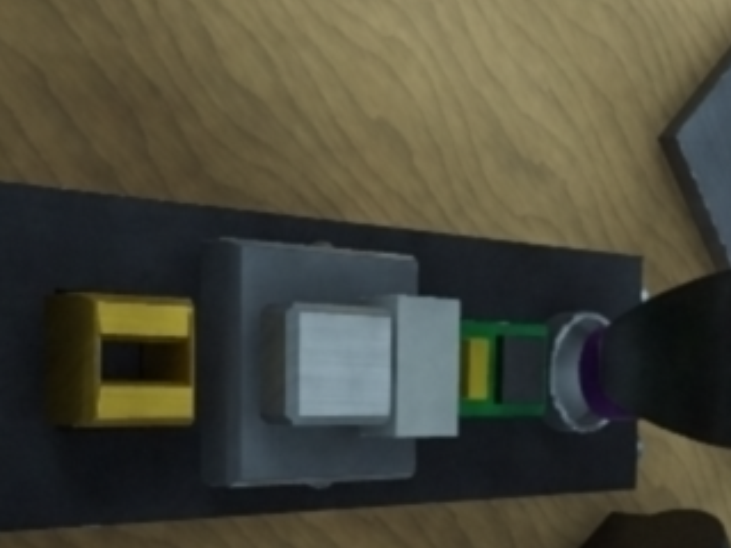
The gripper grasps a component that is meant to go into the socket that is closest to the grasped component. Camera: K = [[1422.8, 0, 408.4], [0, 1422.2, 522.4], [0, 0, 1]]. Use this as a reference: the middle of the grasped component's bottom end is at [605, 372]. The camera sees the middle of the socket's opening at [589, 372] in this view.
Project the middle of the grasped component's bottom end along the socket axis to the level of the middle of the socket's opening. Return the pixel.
[590, 372]
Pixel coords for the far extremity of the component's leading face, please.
[634, 372]
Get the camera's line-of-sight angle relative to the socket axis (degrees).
51
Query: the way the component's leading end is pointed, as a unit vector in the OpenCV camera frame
[-0.70, -0.04, 0.71]
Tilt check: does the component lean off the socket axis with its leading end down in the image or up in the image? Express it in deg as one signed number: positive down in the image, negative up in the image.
2
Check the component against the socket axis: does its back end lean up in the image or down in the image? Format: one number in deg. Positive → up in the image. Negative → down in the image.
2
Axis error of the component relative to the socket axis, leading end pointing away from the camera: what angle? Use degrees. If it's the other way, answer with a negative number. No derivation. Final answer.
-1
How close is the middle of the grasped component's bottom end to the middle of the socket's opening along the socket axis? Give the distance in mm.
3.8 mm
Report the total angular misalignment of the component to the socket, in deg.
3
